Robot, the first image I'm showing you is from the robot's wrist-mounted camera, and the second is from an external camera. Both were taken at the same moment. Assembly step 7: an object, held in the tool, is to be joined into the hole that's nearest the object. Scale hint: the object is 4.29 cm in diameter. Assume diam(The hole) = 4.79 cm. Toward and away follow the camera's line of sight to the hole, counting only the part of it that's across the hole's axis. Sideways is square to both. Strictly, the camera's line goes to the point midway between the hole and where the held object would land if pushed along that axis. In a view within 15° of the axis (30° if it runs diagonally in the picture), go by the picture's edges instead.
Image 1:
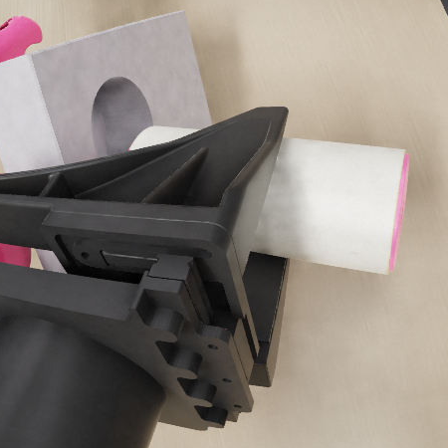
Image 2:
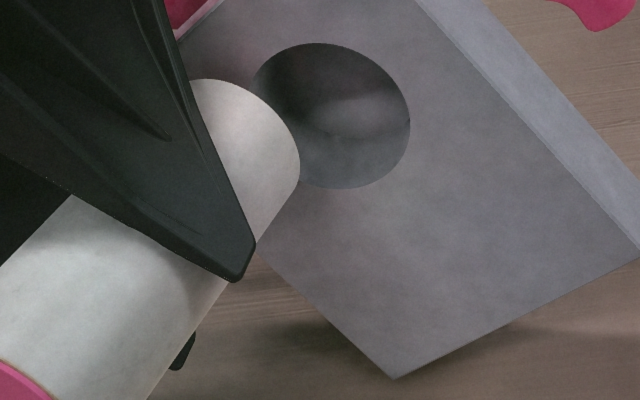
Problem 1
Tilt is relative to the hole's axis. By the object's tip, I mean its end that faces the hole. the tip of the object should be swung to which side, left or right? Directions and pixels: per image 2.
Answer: left
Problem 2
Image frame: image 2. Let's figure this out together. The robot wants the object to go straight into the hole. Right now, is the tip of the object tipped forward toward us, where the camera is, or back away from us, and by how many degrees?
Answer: Forward toward us, 8.0 degrees.
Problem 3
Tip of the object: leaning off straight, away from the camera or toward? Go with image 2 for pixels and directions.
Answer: Toward
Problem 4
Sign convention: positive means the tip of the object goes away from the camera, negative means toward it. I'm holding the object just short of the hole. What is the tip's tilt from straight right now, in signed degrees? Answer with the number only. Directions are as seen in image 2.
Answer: -8.0
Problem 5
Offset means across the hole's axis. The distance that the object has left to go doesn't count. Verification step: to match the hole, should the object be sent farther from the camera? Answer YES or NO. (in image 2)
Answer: NO
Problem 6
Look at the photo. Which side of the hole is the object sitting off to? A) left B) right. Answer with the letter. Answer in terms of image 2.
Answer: A
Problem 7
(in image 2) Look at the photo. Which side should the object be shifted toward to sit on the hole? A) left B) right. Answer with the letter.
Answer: B
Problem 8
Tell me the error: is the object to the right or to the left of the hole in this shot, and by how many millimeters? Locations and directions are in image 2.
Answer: To the left, 20 millimeters
